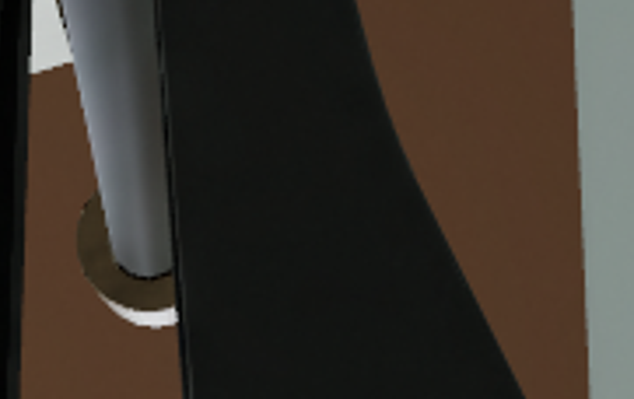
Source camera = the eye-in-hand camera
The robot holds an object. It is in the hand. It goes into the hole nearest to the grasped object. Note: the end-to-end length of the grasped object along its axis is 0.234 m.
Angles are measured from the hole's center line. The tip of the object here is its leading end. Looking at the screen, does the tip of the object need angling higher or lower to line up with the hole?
Higher
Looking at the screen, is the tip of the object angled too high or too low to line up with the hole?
Too low
